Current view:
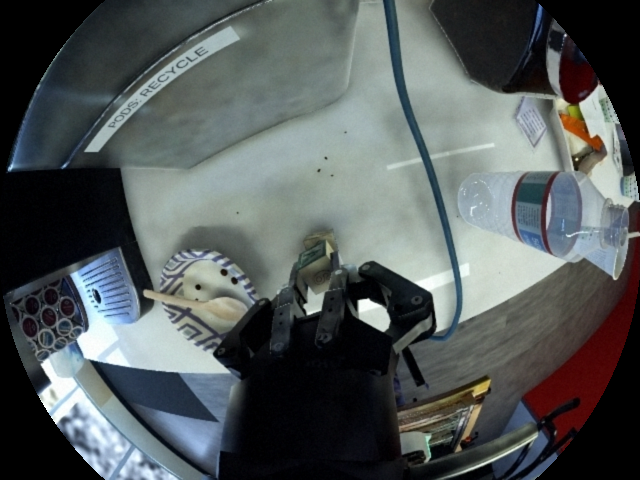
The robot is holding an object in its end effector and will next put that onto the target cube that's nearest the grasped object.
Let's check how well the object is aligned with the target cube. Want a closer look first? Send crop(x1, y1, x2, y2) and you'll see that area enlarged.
crop(300, 210, 400, 310)
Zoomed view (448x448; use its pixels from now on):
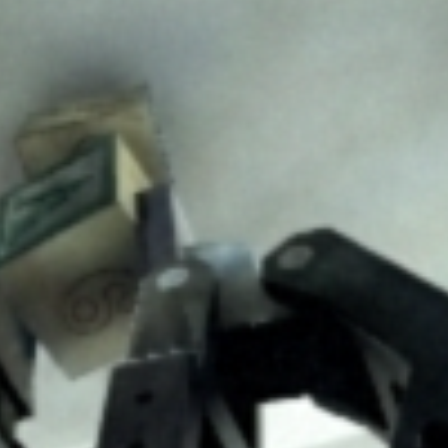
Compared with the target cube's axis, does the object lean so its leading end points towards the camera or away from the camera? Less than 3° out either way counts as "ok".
Towards
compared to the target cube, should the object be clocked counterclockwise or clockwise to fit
clockwise
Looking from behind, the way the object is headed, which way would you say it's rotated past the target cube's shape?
Counterclockwise.
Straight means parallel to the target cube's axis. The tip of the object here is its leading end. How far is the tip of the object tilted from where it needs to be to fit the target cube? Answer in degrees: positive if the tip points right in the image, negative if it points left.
-3°
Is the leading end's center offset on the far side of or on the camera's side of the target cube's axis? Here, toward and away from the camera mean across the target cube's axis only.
Far side
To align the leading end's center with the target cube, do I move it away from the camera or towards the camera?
Towards
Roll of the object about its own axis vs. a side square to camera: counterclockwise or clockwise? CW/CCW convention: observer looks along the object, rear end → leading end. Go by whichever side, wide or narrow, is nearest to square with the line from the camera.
Counterclockwise
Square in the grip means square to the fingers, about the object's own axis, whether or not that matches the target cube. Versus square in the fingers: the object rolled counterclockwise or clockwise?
Counterclockwise
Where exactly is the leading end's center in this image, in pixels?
[92, 218]
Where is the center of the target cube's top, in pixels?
[99, 186]
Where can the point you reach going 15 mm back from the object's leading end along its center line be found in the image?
[91, 255]
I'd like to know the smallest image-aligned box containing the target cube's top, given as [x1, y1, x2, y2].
[12, 100, 184, 267]
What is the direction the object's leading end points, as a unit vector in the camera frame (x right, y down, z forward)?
[0.02, -0.41, 0.91]
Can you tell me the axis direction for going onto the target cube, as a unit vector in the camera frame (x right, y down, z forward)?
[0.05, -0.22, 0.98]
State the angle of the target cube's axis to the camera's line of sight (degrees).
16
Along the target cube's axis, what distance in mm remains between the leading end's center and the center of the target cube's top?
Can't tell exactly from this far: roughly 0 to 18 mm. A closer look would settle it.
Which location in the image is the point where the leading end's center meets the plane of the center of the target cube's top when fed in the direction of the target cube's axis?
[94, 211]
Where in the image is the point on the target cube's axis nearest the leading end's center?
[98, 192]
